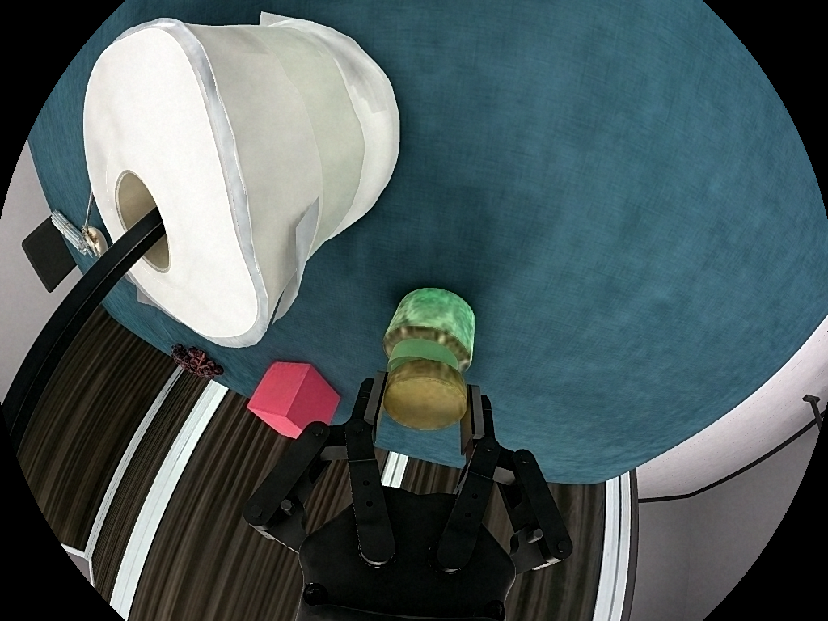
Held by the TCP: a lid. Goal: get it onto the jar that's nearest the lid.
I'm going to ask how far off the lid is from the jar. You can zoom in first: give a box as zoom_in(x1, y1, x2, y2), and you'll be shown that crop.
zoom_in(350, 300, 490, 440)
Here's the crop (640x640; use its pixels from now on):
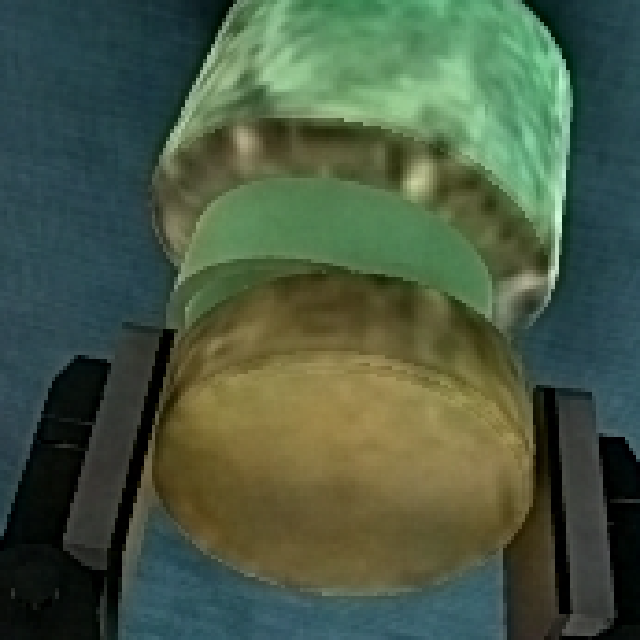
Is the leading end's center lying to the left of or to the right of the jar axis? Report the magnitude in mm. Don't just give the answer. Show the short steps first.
Leading end at (348, 403), jar at (319, 354)
Gap along the axis ≈ 6.2 mm
Pushed straight on, it lands at (358, 364)
Its miss has a component of 40.2 px to the right
Scale that way ≈ 7.6 px/mm
Offset = 40.2 / 7.6 = 5.3 mm
Answer: right, 5.3 mm
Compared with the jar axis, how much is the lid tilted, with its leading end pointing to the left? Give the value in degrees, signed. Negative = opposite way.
7
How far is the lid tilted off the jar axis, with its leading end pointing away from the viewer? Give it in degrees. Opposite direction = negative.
13
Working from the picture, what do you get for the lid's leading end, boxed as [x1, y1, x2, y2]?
[169, 269, 531, 512]
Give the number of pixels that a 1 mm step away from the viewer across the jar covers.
3.9
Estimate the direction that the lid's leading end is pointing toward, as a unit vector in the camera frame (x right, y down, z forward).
[0.10, -0.54, 0.83]
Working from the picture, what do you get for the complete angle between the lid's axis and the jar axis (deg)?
15°
